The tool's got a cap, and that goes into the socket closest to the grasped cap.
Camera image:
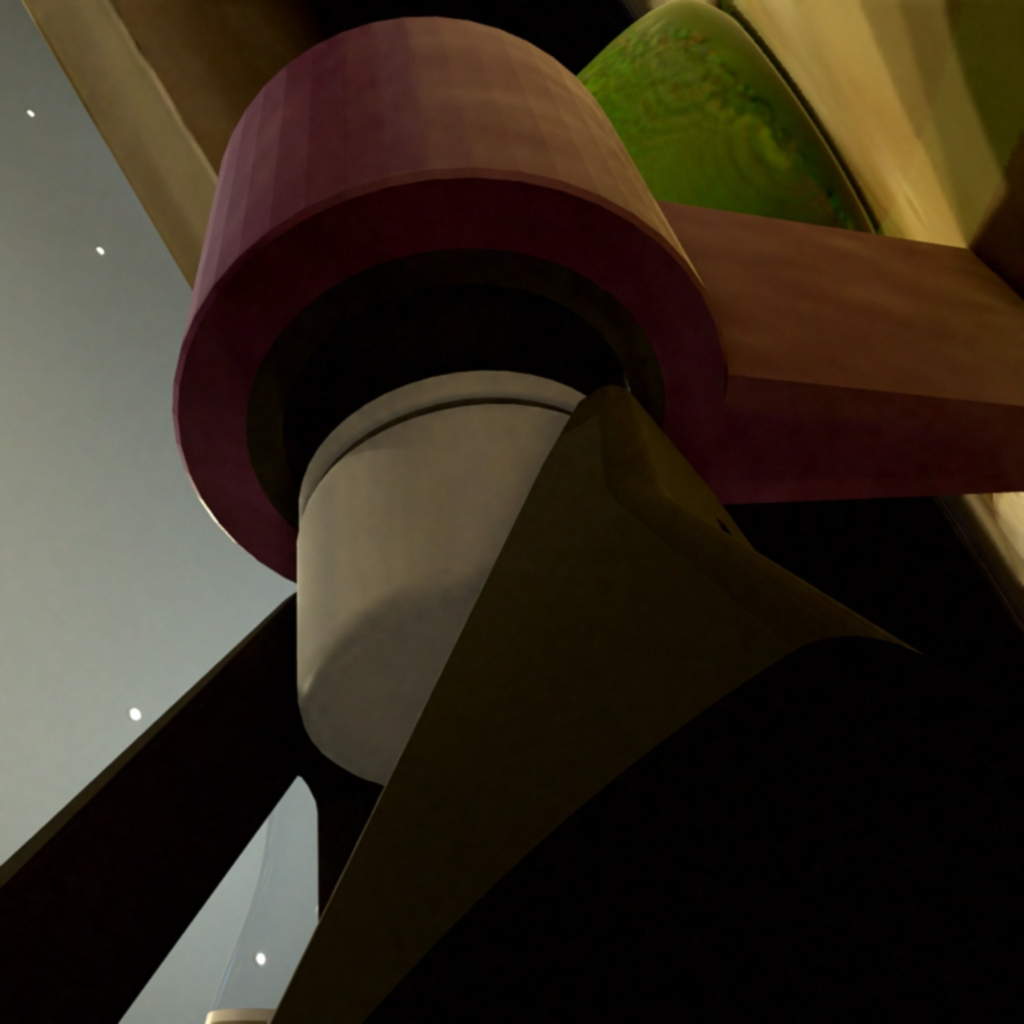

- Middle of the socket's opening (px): (461, 440)
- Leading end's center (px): (470, 502)
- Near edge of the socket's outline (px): (437, 286)
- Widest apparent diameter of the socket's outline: 352 px
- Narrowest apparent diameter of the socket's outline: 273 px
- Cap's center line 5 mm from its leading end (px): (477, 542)
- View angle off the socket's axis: 39°
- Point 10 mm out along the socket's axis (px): (473, 516)
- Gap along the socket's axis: 3.5 mm
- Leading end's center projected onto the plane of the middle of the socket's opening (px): (466, 476)
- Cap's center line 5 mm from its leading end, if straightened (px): (476, 541)
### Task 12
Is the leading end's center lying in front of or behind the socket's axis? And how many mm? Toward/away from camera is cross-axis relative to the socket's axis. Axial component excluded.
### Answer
Behind, 4.5 mm
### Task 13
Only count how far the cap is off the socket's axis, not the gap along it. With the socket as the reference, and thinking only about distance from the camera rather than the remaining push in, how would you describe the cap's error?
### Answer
Further from the camera than the target
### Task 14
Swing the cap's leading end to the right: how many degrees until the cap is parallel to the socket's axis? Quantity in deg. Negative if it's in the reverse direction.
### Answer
1
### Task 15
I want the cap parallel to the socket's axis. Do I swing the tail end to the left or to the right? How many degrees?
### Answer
Left, 1°
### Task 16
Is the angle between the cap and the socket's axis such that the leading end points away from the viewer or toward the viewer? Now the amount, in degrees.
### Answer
Toward, 3°
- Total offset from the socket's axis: 4.5 mm
